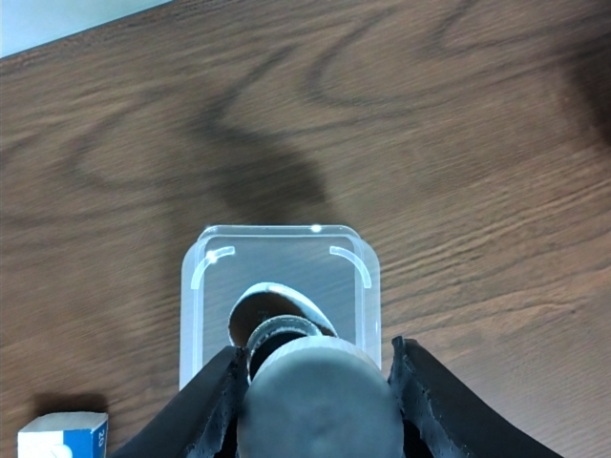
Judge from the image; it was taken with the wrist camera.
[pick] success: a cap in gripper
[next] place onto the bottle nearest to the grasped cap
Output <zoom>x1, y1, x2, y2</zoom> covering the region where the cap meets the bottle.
<zoom>160, 178, 440, 458</zoom>
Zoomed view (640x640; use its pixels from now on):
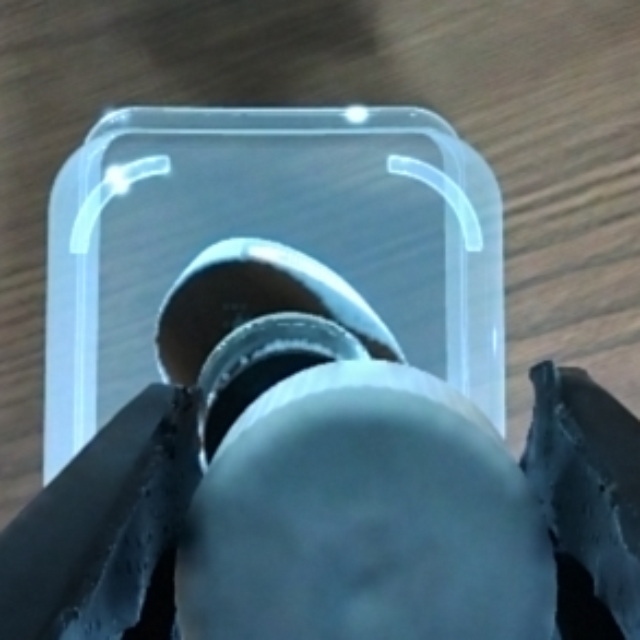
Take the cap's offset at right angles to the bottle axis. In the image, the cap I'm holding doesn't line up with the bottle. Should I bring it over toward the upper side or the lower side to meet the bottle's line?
lower
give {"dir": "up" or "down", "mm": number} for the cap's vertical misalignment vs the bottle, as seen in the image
{"dir": "up", "mm": 4.8}
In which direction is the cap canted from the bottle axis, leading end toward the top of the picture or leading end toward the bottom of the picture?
Down
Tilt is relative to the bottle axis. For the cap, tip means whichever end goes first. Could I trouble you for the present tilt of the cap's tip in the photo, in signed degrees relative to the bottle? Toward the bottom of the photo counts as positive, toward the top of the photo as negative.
+4°
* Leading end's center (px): [364, 528]
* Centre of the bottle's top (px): [292, 441]
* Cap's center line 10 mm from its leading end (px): [364, 564]
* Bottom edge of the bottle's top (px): [292, 535]
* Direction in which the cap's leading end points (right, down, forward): [0.03, 0.11, 0.99]
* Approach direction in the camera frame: [-0.06, 0.05, 1.00]
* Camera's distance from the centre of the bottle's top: 14.5 cm
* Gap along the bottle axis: 46.2 mm
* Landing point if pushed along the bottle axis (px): [331, 405]
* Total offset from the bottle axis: 7.2 mm
